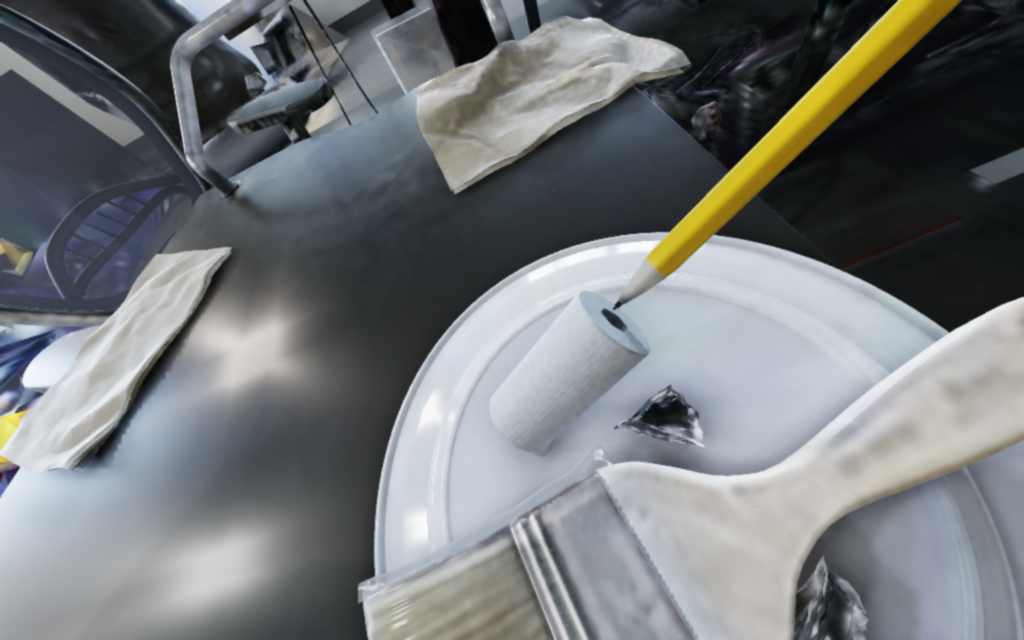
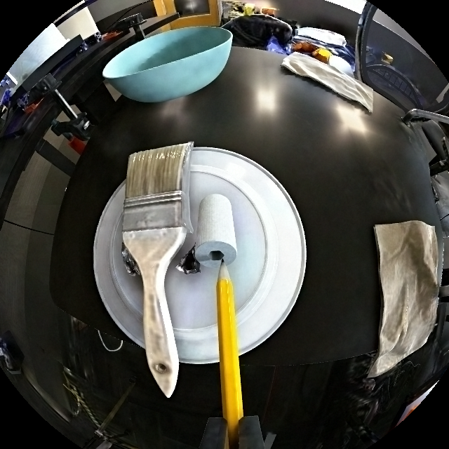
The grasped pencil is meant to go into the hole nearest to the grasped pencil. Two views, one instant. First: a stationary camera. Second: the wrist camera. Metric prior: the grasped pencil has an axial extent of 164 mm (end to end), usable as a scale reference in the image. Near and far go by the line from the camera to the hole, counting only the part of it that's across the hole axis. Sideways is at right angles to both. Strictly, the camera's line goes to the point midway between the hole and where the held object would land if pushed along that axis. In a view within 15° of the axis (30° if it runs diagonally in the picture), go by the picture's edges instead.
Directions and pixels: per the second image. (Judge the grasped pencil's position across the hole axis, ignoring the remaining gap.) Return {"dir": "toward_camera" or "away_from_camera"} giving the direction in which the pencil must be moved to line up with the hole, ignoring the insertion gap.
{"dir": "toward_camera"}

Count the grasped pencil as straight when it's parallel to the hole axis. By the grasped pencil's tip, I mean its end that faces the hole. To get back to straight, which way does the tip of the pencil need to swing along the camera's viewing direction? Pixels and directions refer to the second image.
Away from the camera

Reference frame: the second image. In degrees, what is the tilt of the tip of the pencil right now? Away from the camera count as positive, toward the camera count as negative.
-5.6°

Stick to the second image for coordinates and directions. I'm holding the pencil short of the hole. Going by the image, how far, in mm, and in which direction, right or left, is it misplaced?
3.3 mm, right

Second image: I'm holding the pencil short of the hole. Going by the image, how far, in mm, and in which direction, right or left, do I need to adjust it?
3.3 mm, left
